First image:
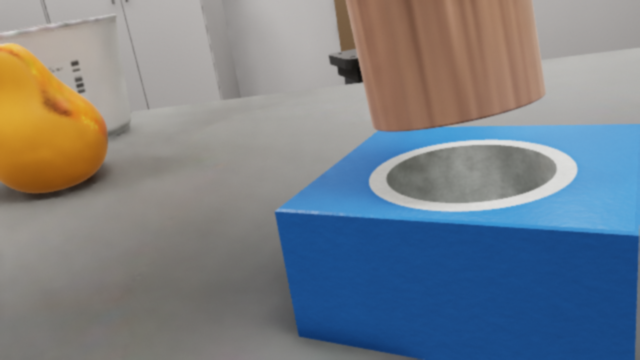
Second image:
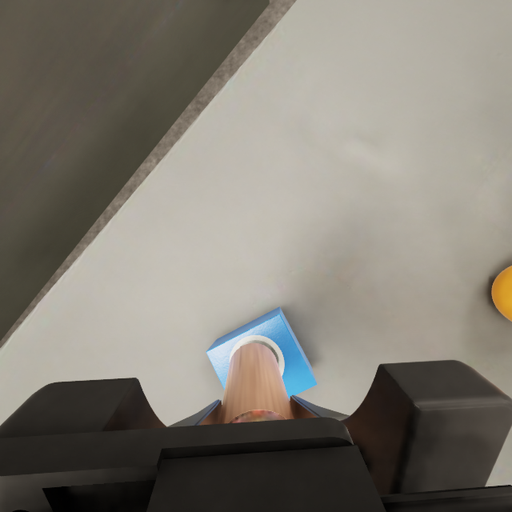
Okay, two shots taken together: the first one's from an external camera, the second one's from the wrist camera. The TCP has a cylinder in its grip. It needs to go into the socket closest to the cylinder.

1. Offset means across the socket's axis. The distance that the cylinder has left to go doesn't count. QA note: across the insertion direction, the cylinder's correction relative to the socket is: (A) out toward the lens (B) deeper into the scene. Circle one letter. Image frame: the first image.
B
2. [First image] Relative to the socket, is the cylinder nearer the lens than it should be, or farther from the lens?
Nearer
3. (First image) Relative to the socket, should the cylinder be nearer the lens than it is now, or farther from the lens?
Farther
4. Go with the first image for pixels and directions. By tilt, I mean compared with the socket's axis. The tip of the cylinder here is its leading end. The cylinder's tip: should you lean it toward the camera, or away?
away
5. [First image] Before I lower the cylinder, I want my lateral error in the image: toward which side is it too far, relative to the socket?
The left.
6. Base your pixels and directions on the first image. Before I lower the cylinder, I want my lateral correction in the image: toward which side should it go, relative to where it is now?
The right.
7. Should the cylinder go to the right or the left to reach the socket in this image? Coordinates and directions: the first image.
The right
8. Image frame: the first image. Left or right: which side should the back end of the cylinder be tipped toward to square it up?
Right
